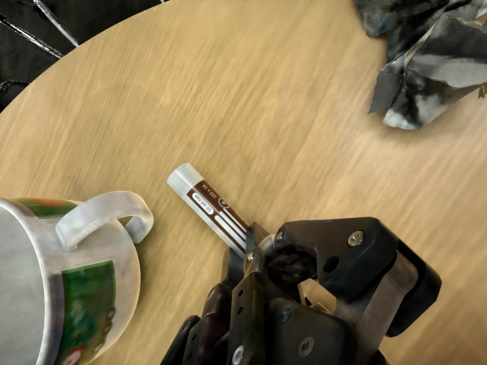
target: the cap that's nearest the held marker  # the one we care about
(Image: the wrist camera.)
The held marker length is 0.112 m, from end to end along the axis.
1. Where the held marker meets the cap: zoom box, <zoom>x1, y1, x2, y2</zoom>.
<zoom>250, 260, 350, 360</zoom>
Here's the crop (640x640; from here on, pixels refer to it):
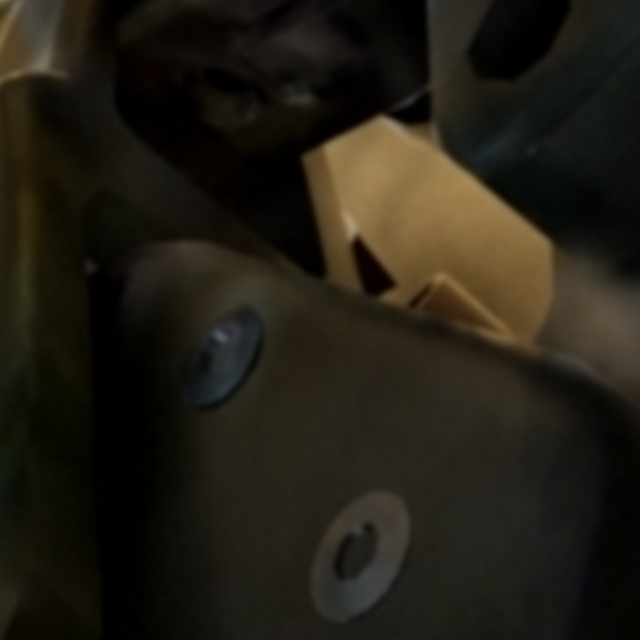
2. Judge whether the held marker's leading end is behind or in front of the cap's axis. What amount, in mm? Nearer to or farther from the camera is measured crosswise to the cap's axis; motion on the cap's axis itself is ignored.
Hard to tell from this view: probably between 7.0 mm in front and 6.0 mm behind. I'd look again from closer, or from another side.
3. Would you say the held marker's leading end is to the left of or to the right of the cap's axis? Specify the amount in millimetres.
2.1 mm right
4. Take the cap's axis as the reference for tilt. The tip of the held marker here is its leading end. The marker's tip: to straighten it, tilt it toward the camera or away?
Toward, by 13.1°.
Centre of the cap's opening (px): [384, 335]
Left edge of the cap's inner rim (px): [330, 393]
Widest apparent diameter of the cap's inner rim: 156 px
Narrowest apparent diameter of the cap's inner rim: 11 px
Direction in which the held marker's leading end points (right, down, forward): [0.70, 0.70, -0.12]
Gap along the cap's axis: 1.8 mm
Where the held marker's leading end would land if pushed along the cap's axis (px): [401, 318]
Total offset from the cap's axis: 2.1 mm
